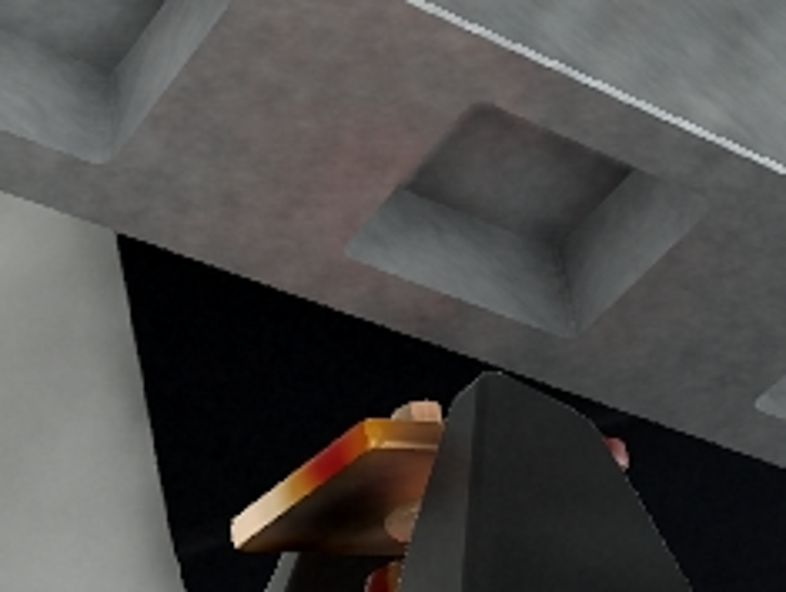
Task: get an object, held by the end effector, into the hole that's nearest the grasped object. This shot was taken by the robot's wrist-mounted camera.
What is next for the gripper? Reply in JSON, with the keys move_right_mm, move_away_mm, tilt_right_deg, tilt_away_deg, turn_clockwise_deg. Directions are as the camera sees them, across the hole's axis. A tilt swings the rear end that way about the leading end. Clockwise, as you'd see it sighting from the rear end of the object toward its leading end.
{"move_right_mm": 11.5, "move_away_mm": 0.0, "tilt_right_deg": -4, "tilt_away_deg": -15, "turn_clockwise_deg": 1}
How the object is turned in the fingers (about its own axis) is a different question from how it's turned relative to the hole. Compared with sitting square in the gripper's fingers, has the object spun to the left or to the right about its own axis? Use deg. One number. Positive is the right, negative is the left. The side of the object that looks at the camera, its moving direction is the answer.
-1
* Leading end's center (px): (416, 411)
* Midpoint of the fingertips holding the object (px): (445, 485)
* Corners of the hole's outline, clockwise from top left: (475, 97), (717, 203), (573, 341), (337, 253)
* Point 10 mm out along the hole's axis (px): (545, 317)
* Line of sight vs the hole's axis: 48 degrees
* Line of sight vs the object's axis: 68 degrees
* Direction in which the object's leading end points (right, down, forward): [-0.20, -0.79, 0.57]
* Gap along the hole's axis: 17.2 mm
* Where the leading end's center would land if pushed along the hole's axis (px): (398, 248)
